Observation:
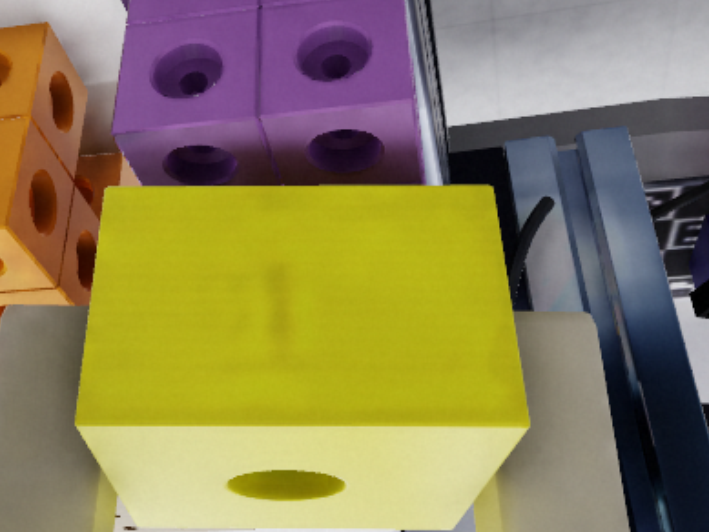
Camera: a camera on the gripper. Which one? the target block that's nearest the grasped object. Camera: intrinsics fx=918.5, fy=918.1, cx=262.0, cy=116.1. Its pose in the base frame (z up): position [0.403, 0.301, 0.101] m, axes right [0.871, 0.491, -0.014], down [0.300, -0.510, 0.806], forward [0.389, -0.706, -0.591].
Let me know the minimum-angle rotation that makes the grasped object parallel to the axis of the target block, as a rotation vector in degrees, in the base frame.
[-1, -1, 0]
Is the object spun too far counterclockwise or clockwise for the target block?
Clockwise
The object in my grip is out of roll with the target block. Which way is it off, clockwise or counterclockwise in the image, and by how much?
Clockwise, by 11°.
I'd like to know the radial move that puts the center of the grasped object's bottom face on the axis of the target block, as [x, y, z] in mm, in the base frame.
[1.3, -1.9, 0.0]
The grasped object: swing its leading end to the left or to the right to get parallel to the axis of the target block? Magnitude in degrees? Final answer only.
0°
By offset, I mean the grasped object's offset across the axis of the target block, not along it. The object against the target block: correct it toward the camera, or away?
away
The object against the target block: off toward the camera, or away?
toward the camera
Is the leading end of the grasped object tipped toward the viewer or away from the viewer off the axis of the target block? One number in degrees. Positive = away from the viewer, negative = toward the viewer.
-1
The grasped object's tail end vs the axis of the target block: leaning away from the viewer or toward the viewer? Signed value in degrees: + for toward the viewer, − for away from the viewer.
-1
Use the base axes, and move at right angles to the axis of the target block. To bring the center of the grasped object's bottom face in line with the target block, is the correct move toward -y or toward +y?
-y
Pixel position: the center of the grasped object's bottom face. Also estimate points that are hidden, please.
[295, 275]
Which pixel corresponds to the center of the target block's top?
[296, 227]
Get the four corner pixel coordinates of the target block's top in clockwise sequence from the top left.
[106, 134], [415, 99], [440, 298], [214, 315]
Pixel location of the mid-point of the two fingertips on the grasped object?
[295, 346]
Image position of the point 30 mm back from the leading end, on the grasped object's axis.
[298, 486]
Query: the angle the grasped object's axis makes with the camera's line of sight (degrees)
64°
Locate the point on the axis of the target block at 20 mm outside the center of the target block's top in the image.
[297, 349]
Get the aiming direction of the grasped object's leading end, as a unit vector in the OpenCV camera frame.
[0.01, -0.82, 0.58]
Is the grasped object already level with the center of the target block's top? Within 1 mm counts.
No
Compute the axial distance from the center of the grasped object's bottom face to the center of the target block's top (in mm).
9.3 mm
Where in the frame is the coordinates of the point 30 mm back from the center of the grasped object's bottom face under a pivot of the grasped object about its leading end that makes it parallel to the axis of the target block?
[297, 485]
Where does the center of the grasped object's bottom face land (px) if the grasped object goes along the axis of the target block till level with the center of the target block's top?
[295, 220]
